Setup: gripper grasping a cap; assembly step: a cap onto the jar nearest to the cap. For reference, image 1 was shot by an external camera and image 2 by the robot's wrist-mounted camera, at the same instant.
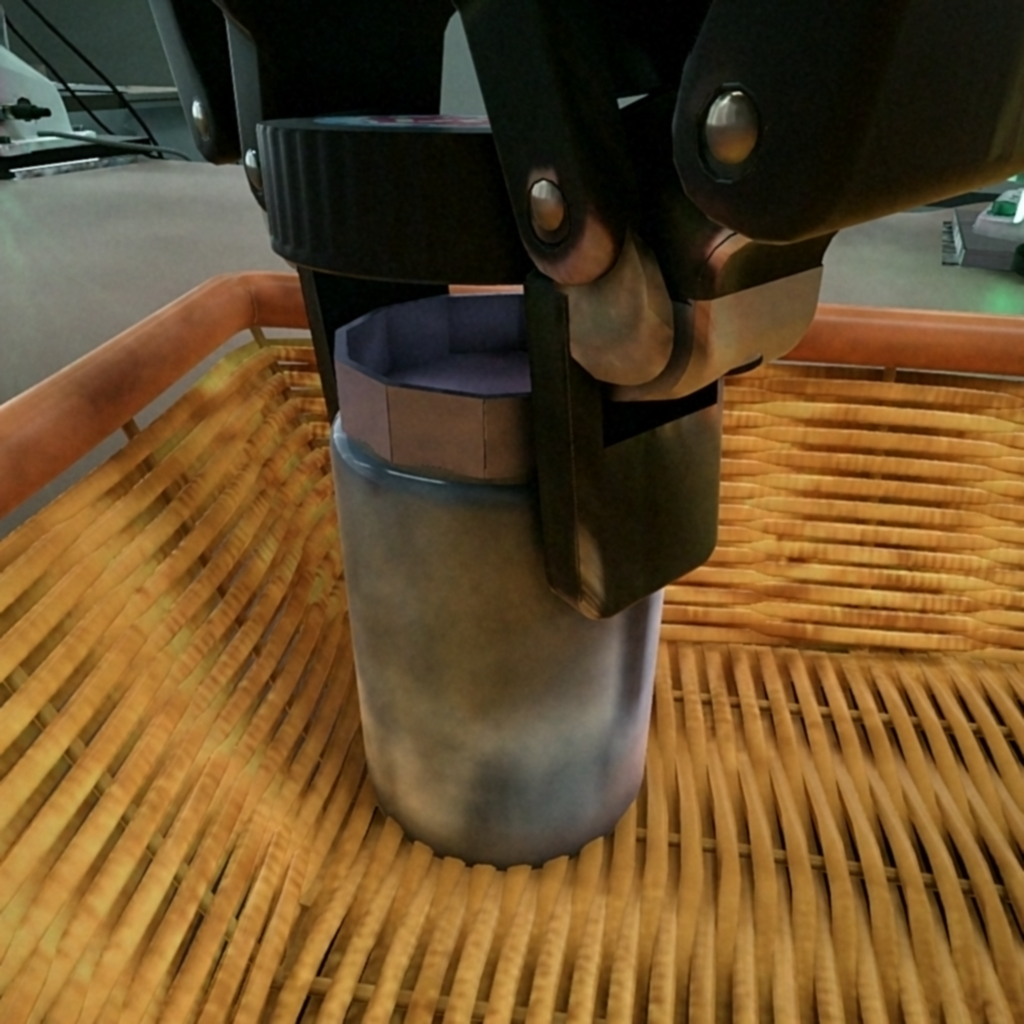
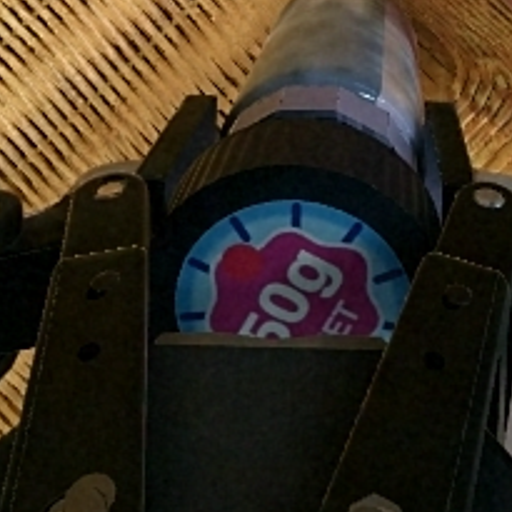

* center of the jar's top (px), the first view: (504, 334)
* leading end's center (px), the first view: (487, 241)
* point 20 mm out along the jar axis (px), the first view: (505, 172)
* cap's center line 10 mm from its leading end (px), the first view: (486, 153)
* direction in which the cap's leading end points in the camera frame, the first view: [0.00, 0.89, 0.46]
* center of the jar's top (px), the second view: (310, 211)
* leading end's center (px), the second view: (303, 245)
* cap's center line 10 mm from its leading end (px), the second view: (295, 290)
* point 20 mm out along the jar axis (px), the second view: (294, 292)
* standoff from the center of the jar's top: 12.2 mm
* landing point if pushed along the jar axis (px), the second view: (312, 200)
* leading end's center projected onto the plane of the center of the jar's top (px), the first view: (488, 337)
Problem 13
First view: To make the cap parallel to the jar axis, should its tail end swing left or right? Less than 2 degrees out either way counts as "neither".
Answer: neither
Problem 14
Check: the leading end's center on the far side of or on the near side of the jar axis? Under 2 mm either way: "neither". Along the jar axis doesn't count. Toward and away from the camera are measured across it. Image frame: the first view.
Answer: neither
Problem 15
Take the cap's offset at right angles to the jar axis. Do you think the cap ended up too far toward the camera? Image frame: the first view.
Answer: Yes
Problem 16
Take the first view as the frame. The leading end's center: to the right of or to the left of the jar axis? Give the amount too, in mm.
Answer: left, 2.2 mm
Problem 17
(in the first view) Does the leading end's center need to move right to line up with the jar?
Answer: yes
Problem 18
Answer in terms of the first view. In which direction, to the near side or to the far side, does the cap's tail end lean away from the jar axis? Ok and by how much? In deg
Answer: far side, 2 degrees
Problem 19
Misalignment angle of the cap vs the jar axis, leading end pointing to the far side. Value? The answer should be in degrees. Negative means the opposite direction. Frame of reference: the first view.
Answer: -2
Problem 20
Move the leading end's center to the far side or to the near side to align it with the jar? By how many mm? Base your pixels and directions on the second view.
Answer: far side, 2.5 mm
